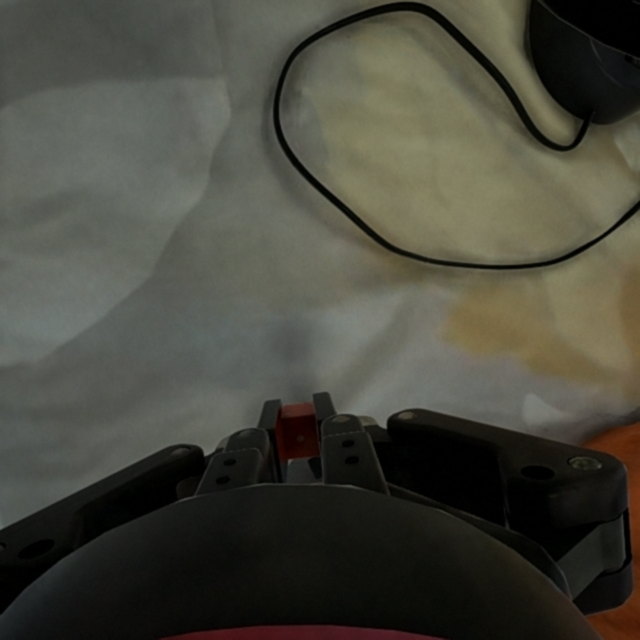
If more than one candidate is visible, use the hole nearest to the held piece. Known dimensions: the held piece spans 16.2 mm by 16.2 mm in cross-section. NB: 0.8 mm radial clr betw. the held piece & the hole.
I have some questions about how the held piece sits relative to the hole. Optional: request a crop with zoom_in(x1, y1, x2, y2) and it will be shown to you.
zoom_in(240, 370, 410, 540)
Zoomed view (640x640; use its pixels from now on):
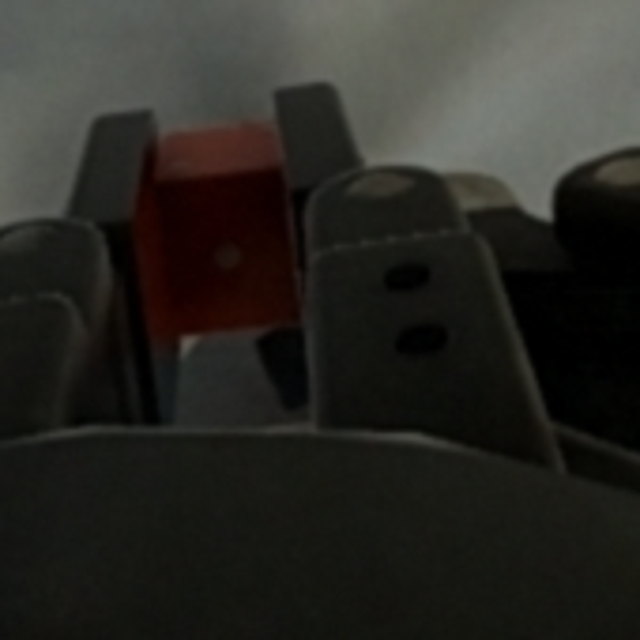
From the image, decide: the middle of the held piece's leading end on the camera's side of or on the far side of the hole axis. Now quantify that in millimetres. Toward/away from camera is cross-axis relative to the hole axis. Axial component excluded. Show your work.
Leading end at [248, 299], hole at [344, 336]
Gap along the axis ≈ 9.3 mm
Pushed straight in, it lands at [284, 376]
Its miss has a component of 8.5 px towards the camera
Scale that way ≈ 4.66 px/mm
Offset = 8.5 / 4.66 = 1.8 mm
Final answer: Camera's side, 1.8 mm
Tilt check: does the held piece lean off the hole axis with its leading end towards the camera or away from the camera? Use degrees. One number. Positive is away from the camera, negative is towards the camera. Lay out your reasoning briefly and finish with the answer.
If it were straight, the held piece would be seen about 65° from end-on
It's seen about 67° from end-on
Its rear end leans 67 - 65 = 2° away from the camera, so its leading end points towards the camera
Final answer: -2
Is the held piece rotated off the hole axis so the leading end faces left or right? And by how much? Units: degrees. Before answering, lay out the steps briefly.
Leading end at [248, 299]
10 mm back along its center line: [234, 206]
If it were straight, that would be at [209, 215]
The difference has a component of 25.8 px right
At about 10.06 px/mm, that's 25.8 / 10.06 = 2.6 mm
Its rear end leans asin(2.6 / 10) = 15° that way, so its leading end points left
Final answer: Left, 15 degrees
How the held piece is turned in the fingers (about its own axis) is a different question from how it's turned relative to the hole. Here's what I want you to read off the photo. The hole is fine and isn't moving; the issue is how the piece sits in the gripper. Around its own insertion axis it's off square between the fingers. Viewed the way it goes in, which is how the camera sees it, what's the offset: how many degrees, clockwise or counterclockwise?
7 degrees clockwise
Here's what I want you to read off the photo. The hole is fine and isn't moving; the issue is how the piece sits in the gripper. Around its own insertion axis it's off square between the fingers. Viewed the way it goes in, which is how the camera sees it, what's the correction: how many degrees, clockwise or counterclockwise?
7 degrees counterclockwise
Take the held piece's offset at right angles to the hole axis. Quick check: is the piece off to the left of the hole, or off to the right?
It's off to the left.
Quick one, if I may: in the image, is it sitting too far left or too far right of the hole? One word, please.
left
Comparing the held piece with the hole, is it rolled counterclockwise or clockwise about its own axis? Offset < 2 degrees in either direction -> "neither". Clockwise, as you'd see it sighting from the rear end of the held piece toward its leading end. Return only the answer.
Clockwise
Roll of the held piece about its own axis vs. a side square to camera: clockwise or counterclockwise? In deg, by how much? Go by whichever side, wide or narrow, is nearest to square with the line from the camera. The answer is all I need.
Clockwise, 10 degrees
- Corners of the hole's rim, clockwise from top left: [250, 340], [397, 265], [446, 331], [285, 416]
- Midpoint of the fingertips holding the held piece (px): [226, 193]
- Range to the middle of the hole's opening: 18.6 cm
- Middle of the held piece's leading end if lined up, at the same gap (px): [310, 260]
